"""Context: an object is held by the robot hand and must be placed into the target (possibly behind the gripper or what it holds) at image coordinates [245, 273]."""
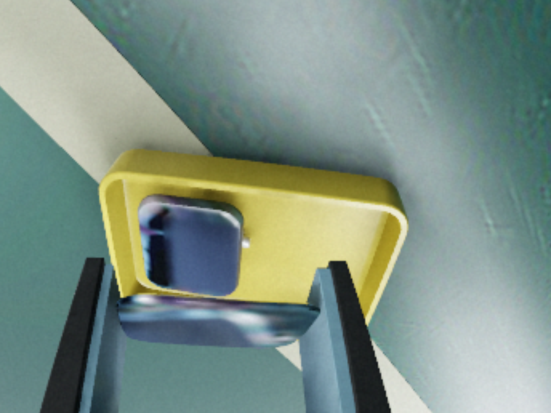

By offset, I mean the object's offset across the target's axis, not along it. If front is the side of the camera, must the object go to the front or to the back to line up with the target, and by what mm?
To the back, 20 mm.
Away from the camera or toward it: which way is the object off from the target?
toward
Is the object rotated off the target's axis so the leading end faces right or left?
left
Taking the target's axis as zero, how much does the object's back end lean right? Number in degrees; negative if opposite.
9.3
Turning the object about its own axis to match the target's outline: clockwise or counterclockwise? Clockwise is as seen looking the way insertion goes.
counterclockwise
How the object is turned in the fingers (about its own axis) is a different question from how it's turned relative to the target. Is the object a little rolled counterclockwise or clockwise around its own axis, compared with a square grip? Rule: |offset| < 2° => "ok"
clockwise
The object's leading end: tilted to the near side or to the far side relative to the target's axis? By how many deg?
19.1° to the near side
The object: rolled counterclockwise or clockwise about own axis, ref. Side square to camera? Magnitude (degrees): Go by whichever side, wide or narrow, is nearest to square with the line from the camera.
6.6° clockwise
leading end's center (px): [215, 321]
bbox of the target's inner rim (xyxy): [101, 175, 407, 344]
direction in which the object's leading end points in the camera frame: [0.03, -0.87, 0.49]
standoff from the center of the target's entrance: 35 mm
